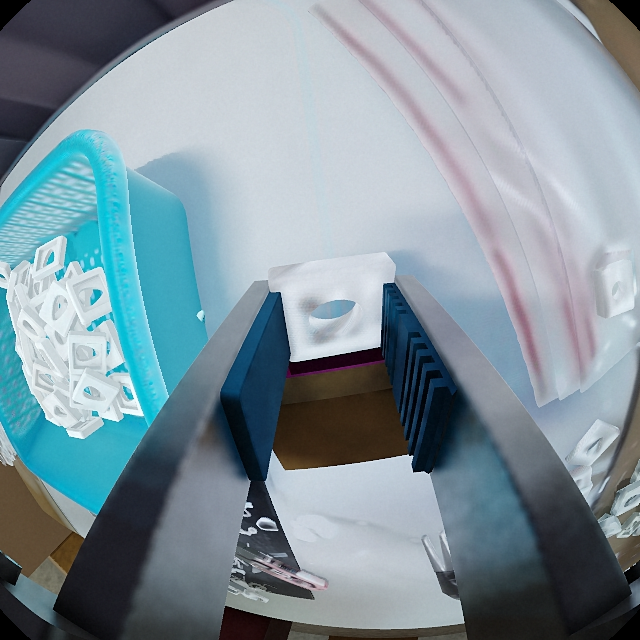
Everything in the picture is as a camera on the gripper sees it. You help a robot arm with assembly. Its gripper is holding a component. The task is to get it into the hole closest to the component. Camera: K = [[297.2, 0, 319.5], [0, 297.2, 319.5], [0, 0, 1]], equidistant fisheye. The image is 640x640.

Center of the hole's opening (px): (337,354)
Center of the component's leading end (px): (335,348)
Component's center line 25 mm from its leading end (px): (332,279)
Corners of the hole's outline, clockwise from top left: (283,351), (391,333), (399,357), (279,376)
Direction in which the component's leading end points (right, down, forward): [0.06, 0.78, 0.62]
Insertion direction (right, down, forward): [0.20, 0.83, 0.51]
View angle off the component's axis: 46 deg
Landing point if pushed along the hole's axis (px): (337,355)
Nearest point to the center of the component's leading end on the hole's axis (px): (335,347)
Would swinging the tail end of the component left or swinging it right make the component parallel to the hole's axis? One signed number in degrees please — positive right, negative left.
-7
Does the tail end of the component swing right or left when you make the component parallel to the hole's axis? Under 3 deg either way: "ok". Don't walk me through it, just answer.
Left
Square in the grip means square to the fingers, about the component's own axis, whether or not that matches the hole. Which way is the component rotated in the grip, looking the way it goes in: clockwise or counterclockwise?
counterclockwise
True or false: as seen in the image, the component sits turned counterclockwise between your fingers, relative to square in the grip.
True
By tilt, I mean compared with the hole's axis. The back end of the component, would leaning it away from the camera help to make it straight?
Yes
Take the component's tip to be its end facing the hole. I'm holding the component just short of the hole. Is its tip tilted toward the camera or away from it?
Away from the camera.
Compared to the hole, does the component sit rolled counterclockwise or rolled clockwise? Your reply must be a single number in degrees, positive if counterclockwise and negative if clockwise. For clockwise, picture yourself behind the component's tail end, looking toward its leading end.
9
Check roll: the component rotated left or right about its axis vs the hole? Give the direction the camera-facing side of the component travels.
Right
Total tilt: 11 deg
